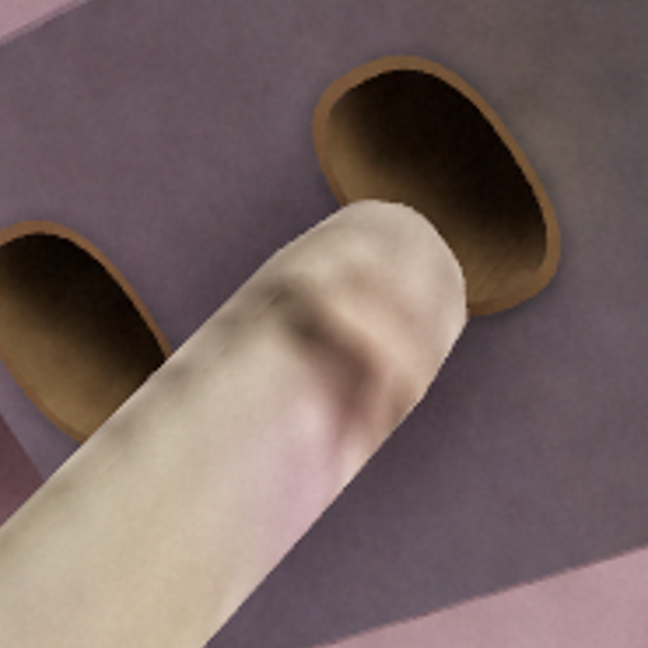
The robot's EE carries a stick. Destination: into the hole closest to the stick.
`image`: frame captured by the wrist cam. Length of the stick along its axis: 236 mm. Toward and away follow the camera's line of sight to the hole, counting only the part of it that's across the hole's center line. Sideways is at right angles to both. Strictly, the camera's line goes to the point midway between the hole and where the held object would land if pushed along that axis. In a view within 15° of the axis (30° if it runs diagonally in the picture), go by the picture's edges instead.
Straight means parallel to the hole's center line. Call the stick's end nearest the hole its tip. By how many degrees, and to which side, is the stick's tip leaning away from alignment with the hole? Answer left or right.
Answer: 2 degrees, right
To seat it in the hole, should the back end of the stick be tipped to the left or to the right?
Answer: right
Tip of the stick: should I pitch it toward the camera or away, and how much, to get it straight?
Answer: Away, 15°
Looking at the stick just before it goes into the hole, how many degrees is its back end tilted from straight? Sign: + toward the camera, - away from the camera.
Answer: -15°
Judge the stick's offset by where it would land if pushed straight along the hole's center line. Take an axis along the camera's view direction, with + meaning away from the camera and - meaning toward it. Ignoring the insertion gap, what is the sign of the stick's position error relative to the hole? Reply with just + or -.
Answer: +
